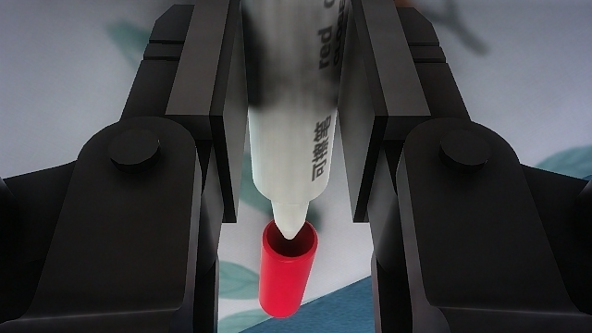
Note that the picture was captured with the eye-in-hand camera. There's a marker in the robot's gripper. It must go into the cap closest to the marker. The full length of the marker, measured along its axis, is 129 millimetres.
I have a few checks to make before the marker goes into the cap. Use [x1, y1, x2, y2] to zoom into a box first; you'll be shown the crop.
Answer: [240, 190, 350, 300]
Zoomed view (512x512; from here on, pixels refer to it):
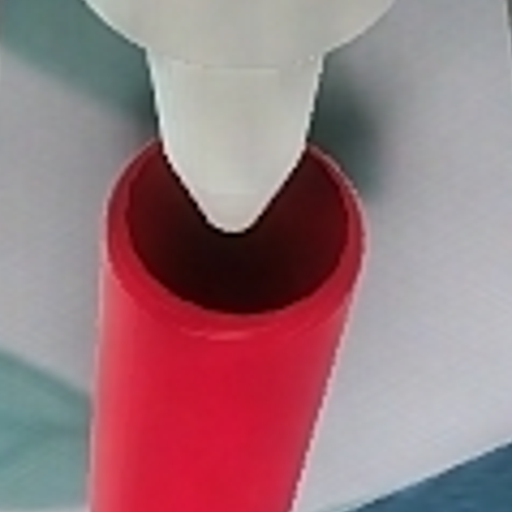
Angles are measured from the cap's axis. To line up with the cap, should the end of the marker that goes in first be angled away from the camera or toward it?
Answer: toward
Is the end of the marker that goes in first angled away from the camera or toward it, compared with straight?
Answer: away
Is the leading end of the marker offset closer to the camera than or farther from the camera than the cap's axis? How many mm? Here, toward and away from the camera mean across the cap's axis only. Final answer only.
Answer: 0 mm
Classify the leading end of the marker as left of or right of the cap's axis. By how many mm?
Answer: 0 mm
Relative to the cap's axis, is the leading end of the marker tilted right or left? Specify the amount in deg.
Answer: 4.4° right
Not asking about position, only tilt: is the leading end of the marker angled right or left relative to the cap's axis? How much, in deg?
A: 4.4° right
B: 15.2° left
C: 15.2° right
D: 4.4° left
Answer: A
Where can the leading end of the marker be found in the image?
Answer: (232, 211)
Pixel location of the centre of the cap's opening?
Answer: (237, 217)
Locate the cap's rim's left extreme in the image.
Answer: (127, 198)
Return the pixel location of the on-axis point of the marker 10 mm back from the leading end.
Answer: (234, 114)
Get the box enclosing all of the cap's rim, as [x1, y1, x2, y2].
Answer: [126, 125, 347, 314]
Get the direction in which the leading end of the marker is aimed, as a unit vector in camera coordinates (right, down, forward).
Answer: [-0.02, 0.65, 0.76]
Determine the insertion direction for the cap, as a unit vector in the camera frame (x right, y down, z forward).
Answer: [-0.10, 0.67, 0.74]
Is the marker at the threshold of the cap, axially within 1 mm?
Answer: yes
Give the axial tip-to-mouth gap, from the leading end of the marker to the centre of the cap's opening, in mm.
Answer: 1
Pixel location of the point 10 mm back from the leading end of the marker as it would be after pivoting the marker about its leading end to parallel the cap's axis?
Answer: (249, 110)
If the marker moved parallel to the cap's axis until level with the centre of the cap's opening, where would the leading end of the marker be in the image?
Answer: (230, 218)
